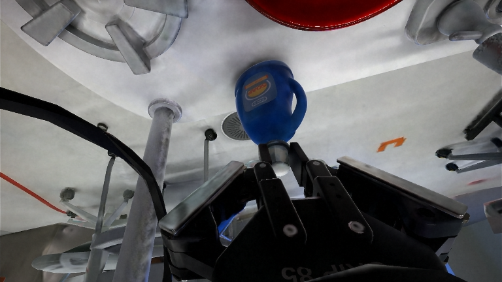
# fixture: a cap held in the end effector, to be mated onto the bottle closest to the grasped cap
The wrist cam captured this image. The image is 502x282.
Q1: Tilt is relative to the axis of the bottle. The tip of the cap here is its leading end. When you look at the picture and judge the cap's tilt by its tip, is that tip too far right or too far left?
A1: The tip is too far right.

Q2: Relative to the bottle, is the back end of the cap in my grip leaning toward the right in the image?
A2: No

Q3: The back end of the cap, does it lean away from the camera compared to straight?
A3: No

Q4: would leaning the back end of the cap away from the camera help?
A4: yes

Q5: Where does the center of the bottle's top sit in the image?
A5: (274, 141)

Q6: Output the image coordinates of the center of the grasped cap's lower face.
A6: (276, 149)

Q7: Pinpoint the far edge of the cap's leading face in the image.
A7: (277, 159)

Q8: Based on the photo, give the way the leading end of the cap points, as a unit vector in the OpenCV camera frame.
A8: [0.01, -0.67, 0.75]

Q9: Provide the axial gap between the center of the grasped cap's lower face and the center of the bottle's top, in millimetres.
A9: 10.4

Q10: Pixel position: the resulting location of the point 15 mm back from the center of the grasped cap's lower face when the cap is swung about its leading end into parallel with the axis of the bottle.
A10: (279, 163)

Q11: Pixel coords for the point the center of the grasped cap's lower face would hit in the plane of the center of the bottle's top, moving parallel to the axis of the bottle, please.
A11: (274, 140)
